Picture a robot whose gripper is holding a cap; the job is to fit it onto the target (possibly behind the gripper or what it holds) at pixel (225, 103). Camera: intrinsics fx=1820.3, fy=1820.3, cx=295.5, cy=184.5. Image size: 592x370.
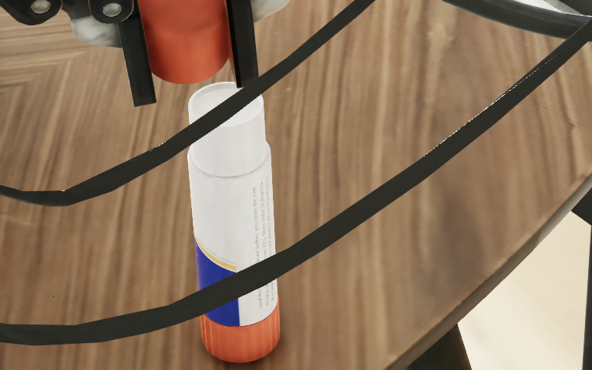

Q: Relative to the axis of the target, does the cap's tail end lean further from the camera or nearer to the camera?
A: nearer

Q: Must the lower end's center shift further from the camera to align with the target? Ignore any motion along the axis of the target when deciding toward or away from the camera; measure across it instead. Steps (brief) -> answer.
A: Lower end at (185, 45), target at (225, 103)
Gap along the axis ≈ 27.8 mm
Pushed straight on, it lands at (191, 121)
Its miss has a component of 14.9 px nearer to the camera
Scale that way ≈ 1.96 px/mm
Offset = 14.9 / 1.96 = 7.6 mm
=> yes
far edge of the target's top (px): (223, 81)
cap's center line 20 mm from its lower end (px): (181, 8)
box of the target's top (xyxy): [188, 81, 263, 126]
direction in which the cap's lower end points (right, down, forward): [0.00, 0.45, 0.89]
